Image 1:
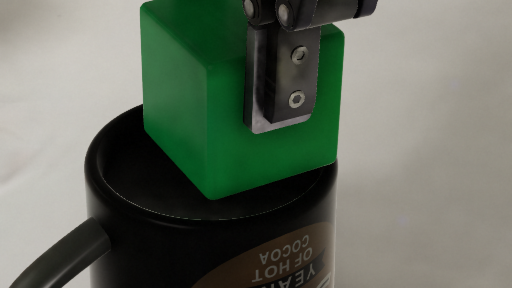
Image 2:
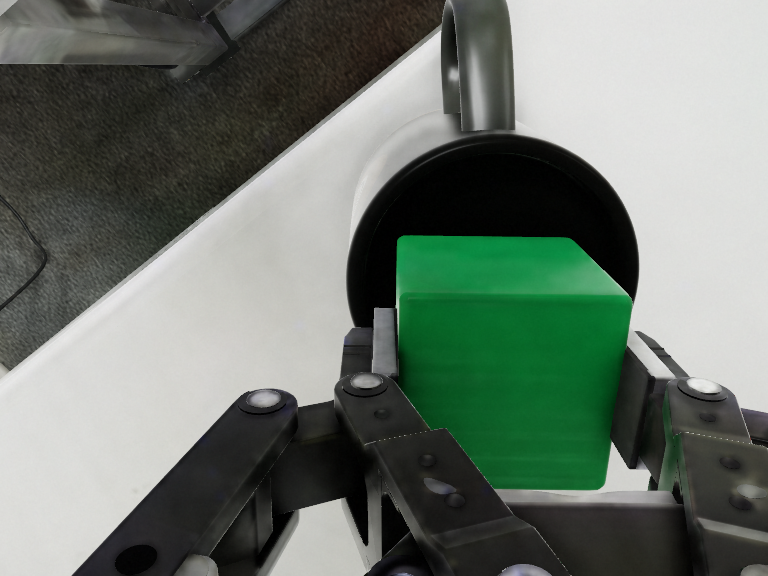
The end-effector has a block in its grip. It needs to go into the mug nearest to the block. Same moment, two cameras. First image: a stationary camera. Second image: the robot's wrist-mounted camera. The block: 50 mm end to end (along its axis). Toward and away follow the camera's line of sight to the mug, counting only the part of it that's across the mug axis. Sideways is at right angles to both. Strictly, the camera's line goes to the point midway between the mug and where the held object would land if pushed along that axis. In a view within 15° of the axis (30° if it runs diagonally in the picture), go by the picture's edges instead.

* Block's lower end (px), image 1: [238, 146]
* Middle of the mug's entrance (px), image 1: [211, 152]
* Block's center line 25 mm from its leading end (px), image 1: [239, 83]
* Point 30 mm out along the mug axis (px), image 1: [210, 75]
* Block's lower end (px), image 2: [479, 315]
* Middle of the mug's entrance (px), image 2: [493, 286]
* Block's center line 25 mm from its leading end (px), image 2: [492, 352]
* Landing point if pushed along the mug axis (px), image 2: [478, 313]
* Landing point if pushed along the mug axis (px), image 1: [238, 151]
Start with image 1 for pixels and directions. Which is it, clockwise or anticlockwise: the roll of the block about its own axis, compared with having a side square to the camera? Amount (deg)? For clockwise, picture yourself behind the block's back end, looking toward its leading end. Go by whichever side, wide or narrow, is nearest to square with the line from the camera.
29.9° anticlockwise
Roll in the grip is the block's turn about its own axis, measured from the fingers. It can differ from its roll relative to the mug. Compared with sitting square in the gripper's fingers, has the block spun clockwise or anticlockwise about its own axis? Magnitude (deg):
0.0°
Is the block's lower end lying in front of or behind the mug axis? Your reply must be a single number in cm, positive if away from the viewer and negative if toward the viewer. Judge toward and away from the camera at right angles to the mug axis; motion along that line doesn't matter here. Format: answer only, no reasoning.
0.07
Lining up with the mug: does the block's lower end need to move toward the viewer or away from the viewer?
Toward
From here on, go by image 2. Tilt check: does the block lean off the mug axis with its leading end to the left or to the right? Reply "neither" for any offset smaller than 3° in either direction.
neither
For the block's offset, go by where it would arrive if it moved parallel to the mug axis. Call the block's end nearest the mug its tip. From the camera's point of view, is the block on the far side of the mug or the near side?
The far side
